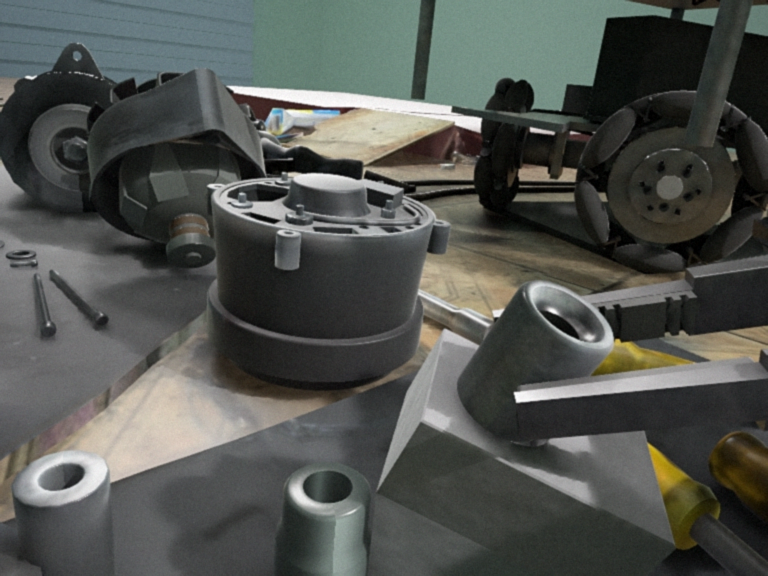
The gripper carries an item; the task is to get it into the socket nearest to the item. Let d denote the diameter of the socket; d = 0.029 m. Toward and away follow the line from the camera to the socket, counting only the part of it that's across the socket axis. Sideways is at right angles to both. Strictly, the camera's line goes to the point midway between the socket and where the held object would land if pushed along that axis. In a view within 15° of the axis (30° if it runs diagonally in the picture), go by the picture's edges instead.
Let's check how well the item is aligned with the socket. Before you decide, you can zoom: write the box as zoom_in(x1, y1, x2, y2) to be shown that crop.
zoom_in(400, 280, 620, 500)
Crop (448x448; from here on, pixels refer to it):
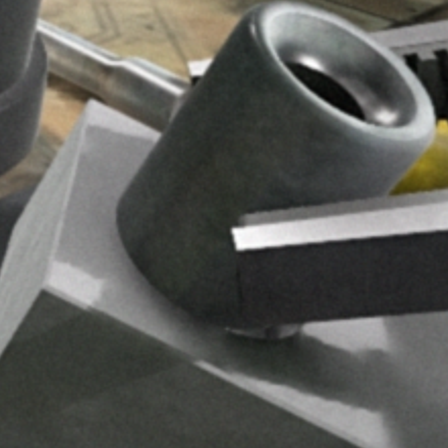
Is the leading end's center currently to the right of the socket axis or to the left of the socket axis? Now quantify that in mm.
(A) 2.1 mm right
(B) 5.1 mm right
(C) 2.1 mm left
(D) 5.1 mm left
C
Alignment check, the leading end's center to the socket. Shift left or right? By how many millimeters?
2.1 mm right
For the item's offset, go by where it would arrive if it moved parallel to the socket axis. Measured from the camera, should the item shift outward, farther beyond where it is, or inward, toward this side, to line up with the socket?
Outward
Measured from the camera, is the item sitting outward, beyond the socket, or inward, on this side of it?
Inward
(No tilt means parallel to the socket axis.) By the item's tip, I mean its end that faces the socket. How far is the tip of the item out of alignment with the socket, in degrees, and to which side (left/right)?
1.7 degrees, left
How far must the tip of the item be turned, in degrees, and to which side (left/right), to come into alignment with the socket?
1.7 degrees, right
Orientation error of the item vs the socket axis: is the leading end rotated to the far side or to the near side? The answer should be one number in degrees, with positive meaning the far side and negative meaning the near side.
3.4
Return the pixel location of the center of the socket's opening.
[218, 255]
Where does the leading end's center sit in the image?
[203, 249]
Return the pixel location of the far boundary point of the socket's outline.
[247, 212]
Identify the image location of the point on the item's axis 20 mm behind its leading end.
[279, 149]
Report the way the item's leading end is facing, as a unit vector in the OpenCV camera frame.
[-0.38, 0.75, 0.54]
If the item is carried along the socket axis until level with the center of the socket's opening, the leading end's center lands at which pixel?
[198, 256]
